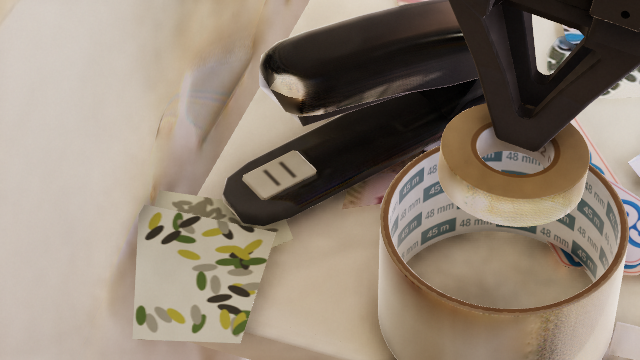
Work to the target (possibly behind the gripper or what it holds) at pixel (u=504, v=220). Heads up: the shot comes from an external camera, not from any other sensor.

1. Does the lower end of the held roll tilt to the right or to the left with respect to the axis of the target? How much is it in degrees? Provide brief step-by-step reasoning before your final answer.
Lower end at x=510, y=177
10 mm back along its center line: x=514, y=153
If it were straight, that would be at x=513, y=154
The difference has a component of 1.5 px to the right
At about 3.18 px/mm, that's 1.5 / 3.18 = 0.5 mm
Its tail end leans asin(0.5 / 10) = 3° that way, so its lower end points to the left
=> 3° left
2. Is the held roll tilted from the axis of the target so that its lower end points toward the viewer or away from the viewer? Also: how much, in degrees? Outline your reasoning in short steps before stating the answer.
If it were straight, the held roll would be seen about 45° from end-on
It's seen about 49° from end-on
Its tail end leans 49 - 45 = 4° away from the viewer, so its lower end points toward the viewer
=> 4° toward
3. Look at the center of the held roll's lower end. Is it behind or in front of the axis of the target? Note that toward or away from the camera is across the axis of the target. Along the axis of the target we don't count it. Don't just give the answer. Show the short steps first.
Lower end at x=510, y=177, target at x=504, y=220
Gap along the axis ≈ 18.6 mm
Pushed straight in, it lands at x=506, y=216
Its miss has a component of 3.6 px away from the viewer
Scale that way ≈ 2.21 px/mm
Offset = 3.6 / 2.21 = 1.6 mm
=> Behind
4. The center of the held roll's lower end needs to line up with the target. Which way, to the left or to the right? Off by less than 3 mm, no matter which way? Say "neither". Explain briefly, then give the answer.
Lower end at x=510, y=177, target at x=504, y=220
Gap along the axis ≈ 18.6 mm
Pushed straight in, it lands at x=506, y=216
Its miss has a component of 2.3 px to the right
Scale that way ≈ 3.07 px/mm
Offset = 2.3 / 3.07 = 0.7 mm
=> neither
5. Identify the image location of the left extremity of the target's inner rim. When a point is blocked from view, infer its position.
x=389, y=208
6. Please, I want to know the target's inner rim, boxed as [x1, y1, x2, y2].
[388, 140, 619, 308]
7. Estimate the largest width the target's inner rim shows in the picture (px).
230
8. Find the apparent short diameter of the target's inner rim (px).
166
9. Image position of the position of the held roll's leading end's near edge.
x=506, y=226
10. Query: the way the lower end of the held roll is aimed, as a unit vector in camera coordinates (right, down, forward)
[-0.05, 0.74, 0.67]
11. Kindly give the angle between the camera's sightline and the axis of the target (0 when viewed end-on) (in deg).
44
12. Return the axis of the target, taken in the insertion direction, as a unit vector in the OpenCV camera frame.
[0.01, 0.70, 0.71]
